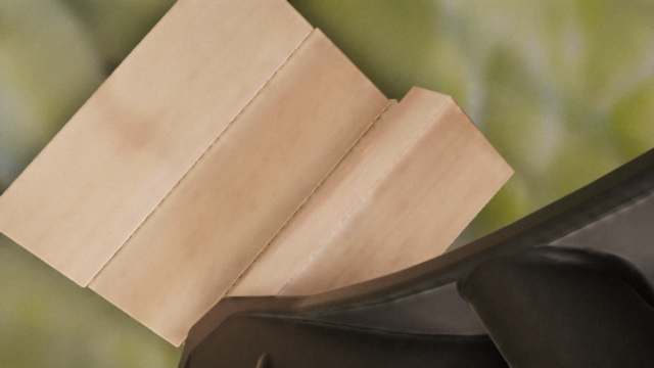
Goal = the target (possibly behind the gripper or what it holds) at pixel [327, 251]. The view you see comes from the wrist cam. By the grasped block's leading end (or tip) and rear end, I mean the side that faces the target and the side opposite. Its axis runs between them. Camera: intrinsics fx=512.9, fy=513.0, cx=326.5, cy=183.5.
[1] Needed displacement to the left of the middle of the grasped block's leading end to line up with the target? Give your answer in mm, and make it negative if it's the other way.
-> 0.7

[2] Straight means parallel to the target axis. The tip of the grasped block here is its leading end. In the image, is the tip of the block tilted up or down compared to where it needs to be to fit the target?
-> up

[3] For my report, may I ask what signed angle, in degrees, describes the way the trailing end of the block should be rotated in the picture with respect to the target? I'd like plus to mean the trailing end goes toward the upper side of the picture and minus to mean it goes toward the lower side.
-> +9°

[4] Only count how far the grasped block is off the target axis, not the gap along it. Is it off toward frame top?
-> Yes

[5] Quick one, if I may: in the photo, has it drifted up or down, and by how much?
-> Up, 3.0 mm

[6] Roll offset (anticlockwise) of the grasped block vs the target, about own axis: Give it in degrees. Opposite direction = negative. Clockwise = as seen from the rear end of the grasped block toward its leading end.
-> 1

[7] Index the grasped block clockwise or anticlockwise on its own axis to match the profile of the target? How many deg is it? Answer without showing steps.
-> 1° clockwise

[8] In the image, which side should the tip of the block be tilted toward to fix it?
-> Right

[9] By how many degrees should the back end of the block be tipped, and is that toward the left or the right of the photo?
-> 5°, toward the left.
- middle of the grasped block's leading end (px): (336, 245)
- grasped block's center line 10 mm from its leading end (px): (353, 264)
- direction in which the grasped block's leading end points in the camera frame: [-0.33, -0.30, 0.89]
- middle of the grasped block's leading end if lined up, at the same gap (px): (333, 257)
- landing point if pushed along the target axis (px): (330, 239)
